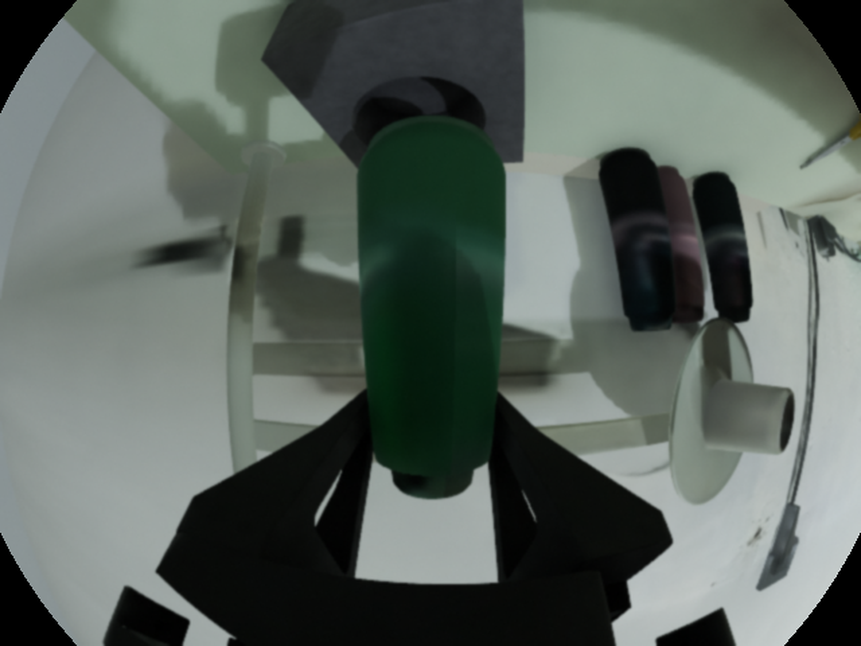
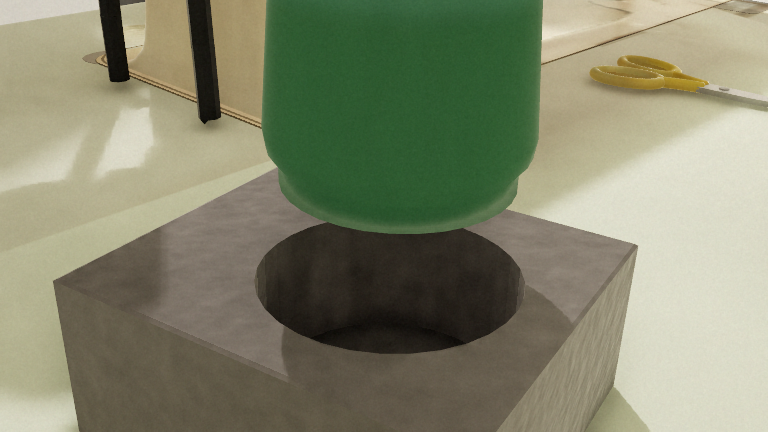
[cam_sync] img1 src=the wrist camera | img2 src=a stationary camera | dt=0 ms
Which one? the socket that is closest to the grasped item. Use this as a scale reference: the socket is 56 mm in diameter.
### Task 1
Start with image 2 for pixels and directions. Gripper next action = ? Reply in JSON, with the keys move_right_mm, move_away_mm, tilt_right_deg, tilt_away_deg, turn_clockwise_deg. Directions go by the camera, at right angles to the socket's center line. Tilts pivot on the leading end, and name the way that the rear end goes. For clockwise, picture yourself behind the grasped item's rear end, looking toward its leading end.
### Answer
{"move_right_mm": -1.1, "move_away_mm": -6.0, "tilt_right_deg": 0, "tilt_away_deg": 1, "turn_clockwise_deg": 0}
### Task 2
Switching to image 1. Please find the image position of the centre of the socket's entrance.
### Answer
(418, 123)
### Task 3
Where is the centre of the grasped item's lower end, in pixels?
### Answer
(431, 155)
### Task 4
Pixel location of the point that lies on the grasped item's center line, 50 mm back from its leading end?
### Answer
(431, 280)
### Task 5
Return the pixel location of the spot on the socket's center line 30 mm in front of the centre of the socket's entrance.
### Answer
(418, 182)
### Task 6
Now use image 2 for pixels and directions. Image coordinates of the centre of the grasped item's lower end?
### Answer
(398, 178)
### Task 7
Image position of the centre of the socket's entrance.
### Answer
(389, 274)
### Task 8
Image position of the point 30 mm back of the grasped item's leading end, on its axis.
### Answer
(403, 33)
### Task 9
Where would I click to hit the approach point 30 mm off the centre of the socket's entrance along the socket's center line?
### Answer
(393, 140)
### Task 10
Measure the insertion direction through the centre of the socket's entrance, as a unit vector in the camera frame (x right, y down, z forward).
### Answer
[-0.02, 0.90, 0.44]
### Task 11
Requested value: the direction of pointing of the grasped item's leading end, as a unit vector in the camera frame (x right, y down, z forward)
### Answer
[-0.03, 0.89, 0.45]
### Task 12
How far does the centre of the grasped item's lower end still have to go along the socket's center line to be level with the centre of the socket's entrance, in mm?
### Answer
19.5 mm
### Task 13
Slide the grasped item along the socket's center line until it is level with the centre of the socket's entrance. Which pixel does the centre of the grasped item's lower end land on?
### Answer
(395, 261)
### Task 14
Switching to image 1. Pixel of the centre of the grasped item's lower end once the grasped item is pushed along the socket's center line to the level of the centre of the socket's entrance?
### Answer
(430, 118)
